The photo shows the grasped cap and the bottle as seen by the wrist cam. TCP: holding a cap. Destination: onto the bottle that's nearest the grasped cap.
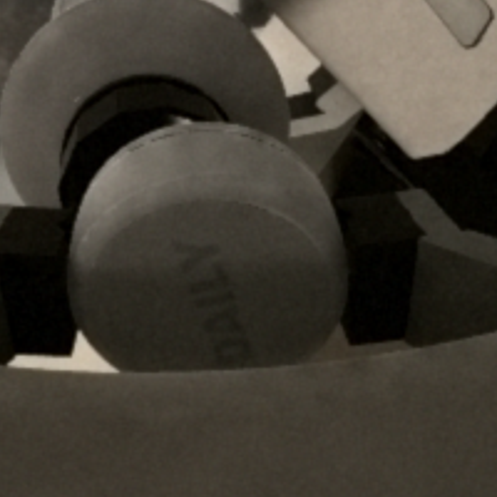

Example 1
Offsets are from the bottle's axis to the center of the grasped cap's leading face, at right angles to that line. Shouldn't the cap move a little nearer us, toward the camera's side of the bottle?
Yes
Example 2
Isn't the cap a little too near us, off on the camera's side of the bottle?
No
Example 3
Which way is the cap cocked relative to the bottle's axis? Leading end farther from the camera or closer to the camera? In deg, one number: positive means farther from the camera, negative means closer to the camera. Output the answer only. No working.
1
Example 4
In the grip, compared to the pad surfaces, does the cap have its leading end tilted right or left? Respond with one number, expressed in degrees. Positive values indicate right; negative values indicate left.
0
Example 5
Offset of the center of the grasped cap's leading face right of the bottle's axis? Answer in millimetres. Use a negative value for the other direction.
6
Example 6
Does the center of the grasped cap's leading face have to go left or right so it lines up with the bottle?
Left
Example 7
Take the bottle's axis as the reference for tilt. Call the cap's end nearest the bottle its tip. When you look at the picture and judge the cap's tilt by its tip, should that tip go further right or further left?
The tip should go further left.
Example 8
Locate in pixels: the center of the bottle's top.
(157, 198)
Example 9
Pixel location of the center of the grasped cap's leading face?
(205, 237)
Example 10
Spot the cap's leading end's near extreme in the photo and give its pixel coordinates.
(178, 123)
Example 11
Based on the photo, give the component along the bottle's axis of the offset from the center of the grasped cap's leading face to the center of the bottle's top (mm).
11
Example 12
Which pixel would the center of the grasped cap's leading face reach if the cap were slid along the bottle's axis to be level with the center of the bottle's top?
(195, 206)
